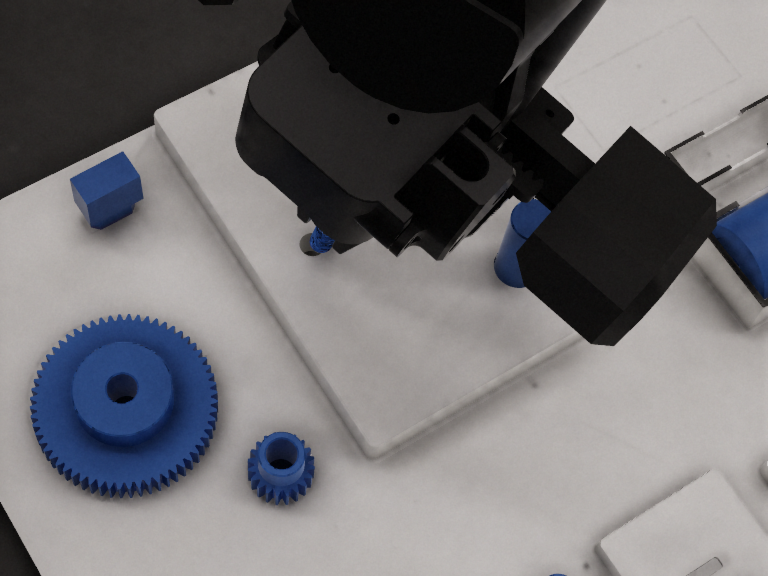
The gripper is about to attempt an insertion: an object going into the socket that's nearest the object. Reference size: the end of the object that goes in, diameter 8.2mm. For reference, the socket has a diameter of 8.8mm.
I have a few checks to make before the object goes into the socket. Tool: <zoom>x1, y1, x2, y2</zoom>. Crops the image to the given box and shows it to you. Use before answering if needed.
<zoom>270, 190, 370, 290</zoom>
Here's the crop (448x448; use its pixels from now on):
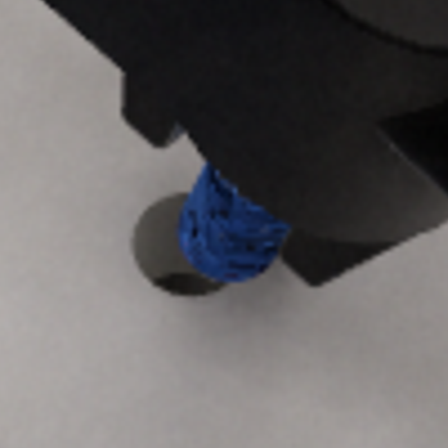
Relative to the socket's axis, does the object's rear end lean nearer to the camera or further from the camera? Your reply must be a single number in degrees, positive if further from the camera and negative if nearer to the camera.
-3
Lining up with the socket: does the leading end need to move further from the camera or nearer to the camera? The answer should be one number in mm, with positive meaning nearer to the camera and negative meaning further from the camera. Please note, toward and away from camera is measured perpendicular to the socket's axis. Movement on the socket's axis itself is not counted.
-0.2
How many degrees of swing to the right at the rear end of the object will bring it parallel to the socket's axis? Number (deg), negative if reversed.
-9
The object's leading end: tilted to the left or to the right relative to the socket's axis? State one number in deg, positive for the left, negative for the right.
9
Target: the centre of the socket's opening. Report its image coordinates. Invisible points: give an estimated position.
[189, 243]
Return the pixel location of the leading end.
[227, 238]
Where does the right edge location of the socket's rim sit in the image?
[246, 248]
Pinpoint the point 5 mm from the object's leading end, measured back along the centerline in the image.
[239, 213]
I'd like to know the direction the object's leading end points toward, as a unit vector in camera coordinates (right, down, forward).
[-0.24, 0.36, 0.90]
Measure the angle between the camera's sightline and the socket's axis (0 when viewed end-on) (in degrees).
27
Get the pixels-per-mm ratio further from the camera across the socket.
11.4
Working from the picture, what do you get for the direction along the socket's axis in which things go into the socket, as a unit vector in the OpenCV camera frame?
[-0.08, 0.42, 0.90]
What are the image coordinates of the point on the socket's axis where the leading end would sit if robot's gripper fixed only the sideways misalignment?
[190, 232]
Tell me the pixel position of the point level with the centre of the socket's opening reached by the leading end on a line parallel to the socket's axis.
[226, 249]
